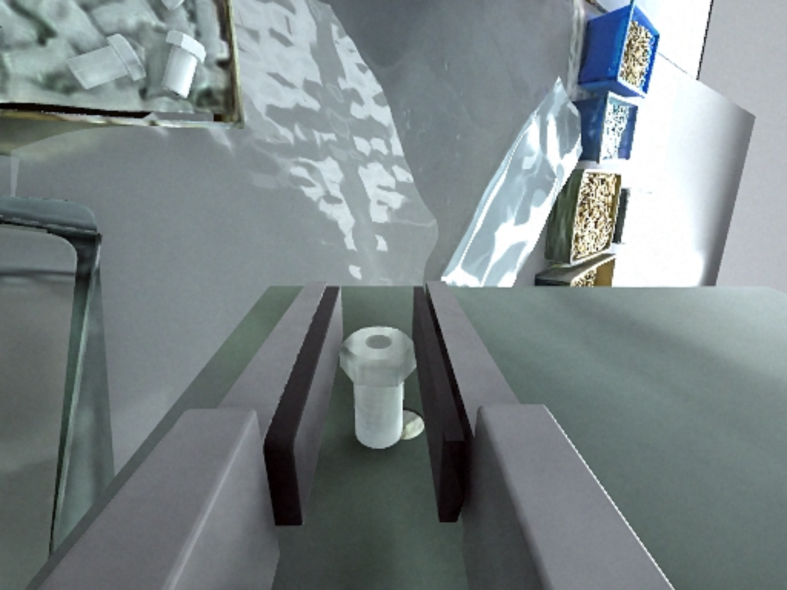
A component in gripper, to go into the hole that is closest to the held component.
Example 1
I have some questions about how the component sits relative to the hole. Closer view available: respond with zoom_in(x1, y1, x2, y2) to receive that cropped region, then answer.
zoom_in(270, 310, 500, 540)
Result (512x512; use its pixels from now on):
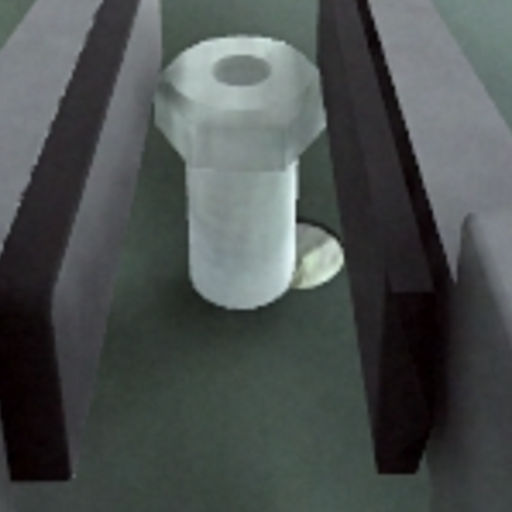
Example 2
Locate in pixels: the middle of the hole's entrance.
[294, 251]
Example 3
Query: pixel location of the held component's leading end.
[242, 273]
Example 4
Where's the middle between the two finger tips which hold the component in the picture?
[237, 1]
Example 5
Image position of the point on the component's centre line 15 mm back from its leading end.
[241, 157]
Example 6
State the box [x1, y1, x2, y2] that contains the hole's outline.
[244, 217, 344, 289]
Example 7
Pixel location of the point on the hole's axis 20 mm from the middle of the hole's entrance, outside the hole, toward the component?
[296, 100]
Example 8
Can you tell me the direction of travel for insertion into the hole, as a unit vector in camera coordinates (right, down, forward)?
[0.00, 0.92, 0.40]
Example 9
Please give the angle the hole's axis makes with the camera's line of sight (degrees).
48
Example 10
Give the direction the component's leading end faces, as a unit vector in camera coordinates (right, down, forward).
[-0.01, 0.92, 0.40]
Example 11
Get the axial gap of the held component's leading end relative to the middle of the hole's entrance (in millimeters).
2
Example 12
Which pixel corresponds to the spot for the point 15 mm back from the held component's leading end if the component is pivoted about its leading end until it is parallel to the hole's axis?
[240, 157]
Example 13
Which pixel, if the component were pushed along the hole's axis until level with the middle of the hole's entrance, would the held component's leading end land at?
[242, 286]
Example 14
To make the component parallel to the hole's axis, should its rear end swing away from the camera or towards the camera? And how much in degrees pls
0°
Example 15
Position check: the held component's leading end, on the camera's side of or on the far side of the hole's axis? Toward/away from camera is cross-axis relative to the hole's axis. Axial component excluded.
Camera's side
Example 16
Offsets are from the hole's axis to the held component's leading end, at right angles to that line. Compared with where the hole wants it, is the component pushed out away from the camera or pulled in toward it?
Pulled in
